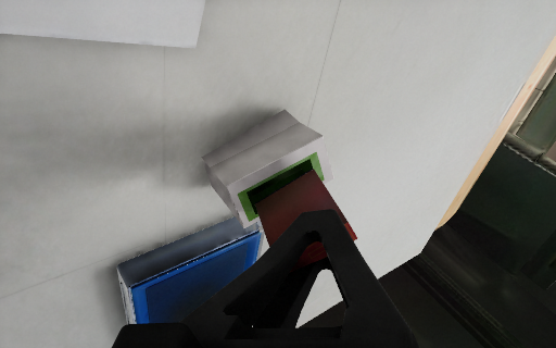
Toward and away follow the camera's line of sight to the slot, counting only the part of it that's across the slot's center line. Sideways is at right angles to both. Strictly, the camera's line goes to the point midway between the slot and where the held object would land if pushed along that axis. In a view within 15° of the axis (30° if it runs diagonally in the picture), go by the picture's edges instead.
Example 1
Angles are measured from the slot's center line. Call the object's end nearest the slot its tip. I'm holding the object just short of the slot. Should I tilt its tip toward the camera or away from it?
Toward the camera.

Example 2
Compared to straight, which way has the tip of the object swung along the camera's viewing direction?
Away from the camera

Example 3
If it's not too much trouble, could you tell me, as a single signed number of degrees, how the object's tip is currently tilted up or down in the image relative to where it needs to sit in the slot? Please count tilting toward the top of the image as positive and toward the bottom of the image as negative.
+12°

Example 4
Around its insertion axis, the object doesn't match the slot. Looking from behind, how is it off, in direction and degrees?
Counter-clockwise by 12°

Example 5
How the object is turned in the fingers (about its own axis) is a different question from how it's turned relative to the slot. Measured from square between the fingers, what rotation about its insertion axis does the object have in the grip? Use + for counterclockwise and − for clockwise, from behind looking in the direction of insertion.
11°
